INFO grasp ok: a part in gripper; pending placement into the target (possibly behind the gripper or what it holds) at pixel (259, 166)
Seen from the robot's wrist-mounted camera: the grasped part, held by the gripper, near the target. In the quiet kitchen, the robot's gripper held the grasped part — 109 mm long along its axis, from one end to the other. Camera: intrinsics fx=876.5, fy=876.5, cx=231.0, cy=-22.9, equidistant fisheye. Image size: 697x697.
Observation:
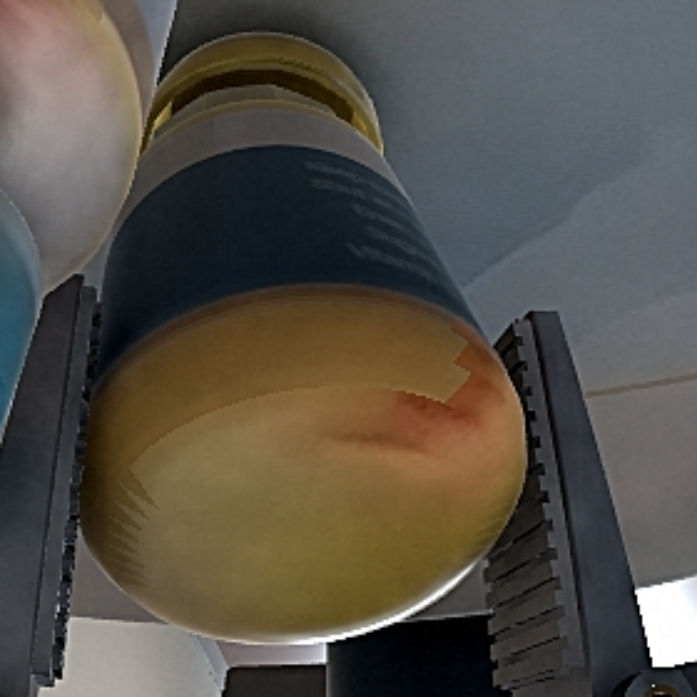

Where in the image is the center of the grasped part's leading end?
[251, 192]
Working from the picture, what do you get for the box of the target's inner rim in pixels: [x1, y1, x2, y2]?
[147, 69, 372, 249]
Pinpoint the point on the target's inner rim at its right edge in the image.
[373, 171]
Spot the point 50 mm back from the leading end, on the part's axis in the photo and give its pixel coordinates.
[271, 309]
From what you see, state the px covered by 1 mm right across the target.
4.1
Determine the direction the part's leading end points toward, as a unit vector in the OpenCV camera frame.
[-0.05, -0.20, 0.98]
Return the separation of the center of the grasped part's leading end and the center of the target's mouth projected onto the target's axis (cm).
1.3 cm
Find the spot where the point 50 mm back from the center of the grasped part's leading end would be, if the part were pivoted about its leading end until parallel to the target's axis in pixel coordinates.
[241, 353]
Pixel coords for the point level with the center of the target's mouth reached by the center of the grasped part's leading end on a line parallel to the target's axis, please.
[253, 159]
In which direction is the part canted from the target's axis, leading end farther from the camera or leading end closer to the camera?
Farther
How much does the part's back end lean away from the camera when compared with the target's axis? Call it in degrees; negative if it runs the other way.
-13
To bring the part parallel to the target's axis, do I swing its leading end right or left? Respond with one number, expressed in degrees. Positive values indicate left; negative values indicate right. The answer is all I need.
-6
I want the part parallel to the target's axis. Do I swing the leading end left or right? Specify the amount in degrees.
Right, 6°
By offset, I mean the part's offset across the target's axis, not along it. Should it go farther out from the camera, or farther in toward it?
Farther out from the camera, 2 mm.
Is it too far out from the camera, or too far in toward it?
Too far in toward the camera, 2 mm.
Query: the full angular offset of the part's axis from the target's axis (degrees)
14°
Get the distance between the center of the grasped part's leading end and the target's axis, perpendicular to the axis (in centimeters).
0.3 cm
